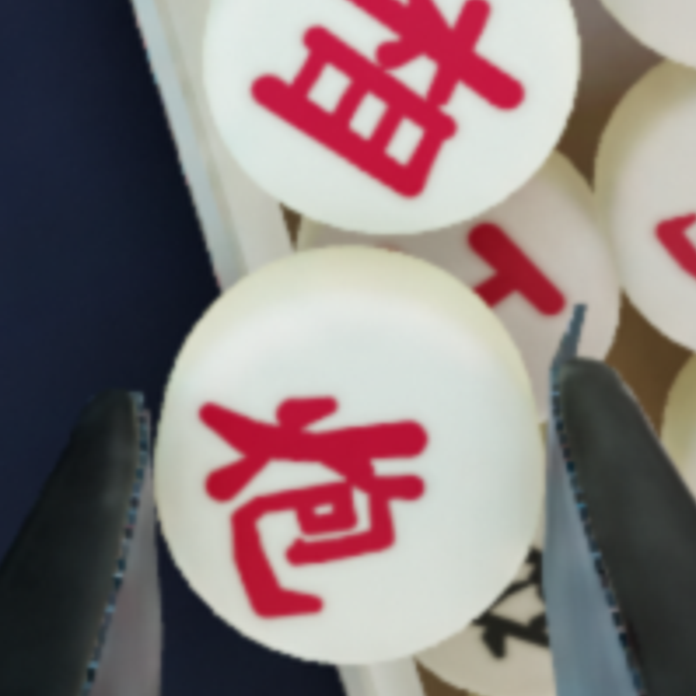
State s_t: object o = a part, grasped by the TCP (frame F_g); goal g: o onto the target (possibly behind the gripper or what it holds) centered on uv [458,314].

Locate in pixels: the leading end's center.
(349, 411)

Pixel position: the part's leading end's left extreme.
(168, 421)

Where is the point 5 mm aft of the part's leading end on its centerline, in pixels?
(349, 453)

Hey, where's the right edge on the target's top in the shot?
(621, 306)

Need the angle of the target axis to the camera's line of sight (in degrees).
37

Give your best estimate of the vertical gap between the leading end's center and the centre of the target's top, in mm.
10.3

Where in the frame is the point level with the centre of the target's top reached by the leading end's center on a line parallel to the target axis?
(349, 317)

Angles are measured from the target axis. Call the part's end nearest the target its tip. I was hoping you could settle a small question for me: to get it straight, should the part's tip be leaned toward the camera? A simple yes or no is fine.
Yes

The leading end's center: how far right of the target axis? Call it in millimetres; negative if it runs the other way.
-8.7

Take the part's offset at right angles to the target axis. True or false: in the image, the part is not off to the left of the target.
False
